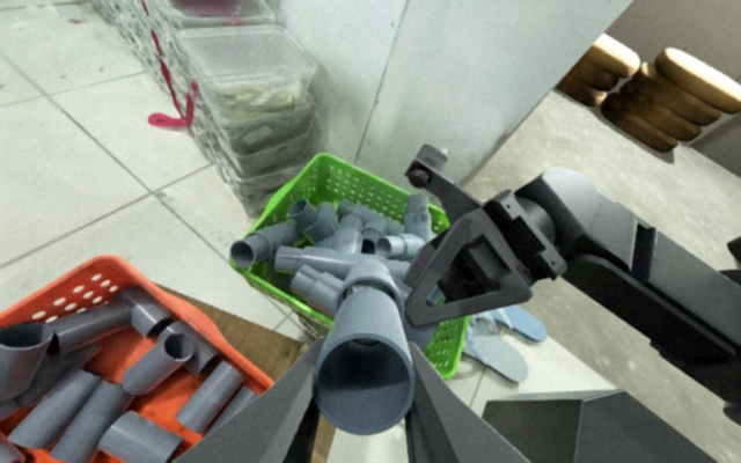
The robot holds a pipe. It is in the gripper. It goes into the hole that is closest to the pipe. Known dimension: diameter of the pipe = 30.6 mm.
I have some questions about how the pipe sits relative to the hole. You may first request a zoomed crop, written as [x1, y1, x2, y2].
[310, 220, 490, 400]
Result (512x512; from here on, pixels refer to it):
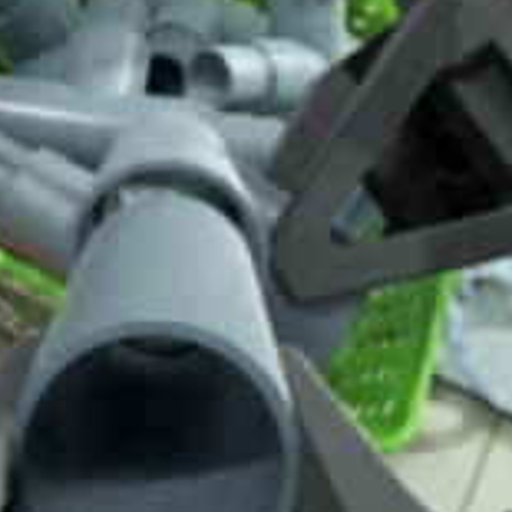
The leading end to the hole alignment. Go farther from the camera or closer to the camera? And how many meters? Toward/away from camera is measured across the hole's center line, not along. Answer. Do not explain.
Closer, 0.0015 m
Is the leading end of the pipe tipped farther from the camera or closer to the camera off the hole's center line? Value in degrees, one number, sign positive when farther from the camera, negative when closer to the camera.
-1
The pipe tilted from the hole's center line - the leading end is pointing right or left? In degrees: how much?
Right, 1 degree
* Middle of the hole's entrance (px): [166, 260]
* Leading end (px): [165, 280]
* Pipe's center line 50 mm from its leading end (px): [154, 432]
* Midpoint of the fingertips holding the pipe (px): [156, 376]
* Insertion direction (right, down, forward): [0.00, 0.01, 1.00]
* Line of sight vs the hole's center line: 16 degrees
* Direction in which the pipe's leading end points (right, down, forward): [0.02, -0.01, 1.00]
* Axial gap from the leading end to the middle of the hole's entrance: 0.0071 m
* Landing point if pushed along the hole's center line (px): [166, 268]
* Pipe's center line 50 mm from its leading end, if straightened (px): [161, 422]
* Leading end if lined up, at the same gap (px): [165, 272]
